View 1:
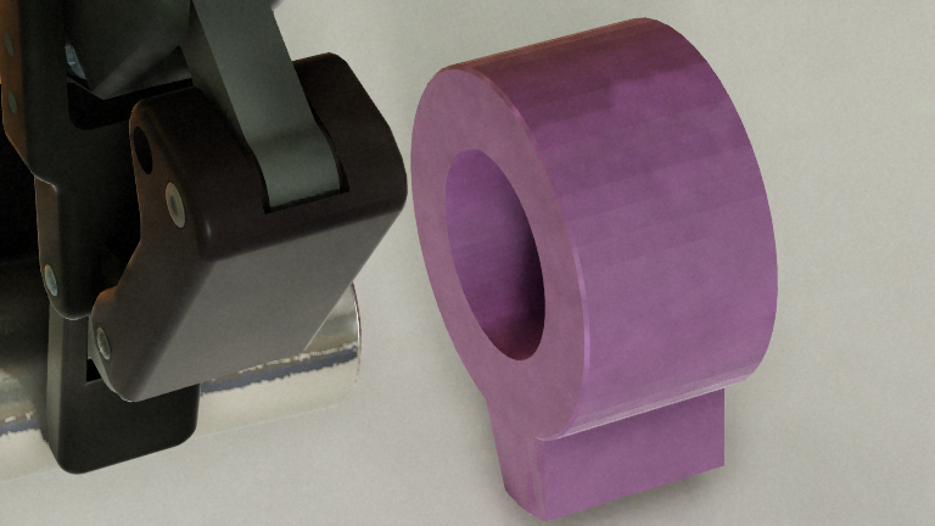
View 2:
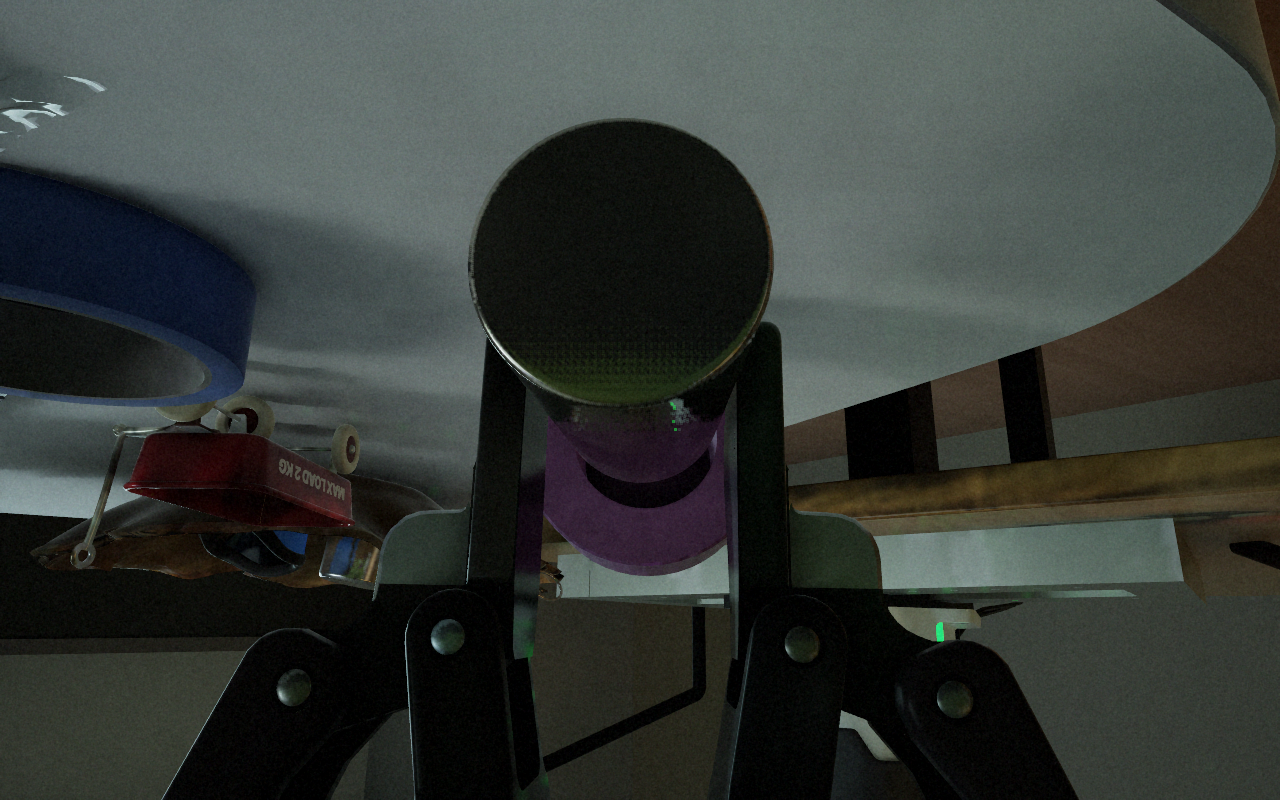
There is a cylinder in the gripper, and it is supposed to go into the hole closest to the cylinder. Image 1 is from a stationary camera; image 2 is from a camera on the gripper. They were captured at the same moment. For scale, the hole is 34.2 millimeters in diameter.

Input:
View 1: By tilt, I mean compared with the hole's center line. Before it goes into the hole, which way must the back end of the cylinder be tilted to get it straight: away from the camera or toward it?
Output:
The back end must be tilted 4° away from the camera.
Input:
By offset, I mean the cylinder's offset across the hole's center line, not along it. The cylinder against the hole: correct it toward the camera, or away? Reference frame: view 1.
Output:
away
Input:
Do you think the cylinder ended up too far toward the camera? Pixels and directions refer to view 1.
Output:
Yes
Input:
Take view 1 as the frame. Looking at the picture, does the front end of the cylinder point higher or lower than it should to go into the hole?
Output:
lower
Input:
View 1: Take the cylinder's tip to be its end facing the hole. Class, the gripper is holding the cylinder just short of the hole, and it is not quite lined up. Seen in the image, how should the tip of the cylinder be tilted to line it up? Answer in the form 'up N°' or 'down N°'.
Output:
up 3°
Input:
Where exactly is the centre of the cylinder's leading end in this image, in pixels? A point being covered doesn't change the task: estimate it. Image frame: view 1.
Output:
[316, 303]
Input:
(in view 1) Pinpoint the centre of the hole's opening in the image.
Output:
[494, 254]
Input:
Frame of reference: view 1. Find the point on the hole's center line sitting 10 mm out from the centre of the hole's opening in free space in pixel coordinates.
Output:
[436, 270]
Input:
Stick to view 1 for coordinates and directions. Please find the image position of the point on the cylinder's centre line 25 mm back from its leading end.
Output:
[166, 335]
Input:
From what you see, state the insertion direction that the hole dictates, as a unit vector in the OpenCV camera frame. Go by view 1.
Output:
[0.89, -0.25, 0.38]
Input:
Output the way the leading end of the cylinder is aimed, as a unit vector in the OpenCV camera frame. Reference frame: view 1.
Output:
[0.88, -0.19, 0.44]
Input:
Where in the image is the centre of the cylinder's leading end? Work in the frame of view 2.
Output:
[641, 404]
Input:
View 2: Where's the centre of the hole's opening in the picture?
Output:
[645, 437]
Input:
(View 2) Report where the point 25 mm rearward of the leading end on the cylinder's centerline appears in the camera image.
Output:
[637, 376]
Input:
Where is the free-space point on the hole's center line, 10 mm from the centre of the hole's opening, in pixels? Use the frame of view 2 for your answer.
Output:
[644, 426]
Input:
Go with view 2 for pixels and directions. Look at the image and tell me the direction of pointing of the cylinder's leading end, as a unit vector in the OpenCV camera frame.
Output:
[0.03, 0.19, 0.98]
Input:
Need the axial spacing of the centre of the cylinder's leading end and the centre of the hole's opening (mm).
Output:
31
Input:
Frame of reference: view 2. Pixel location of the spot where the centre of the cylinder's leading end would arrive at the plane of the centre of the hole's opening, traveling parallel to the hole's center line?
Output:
[644, 439]
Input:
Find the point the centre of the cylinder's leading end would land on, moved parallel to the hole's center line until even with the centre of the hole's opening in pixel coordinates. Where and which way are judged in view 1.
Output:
[495, 253]
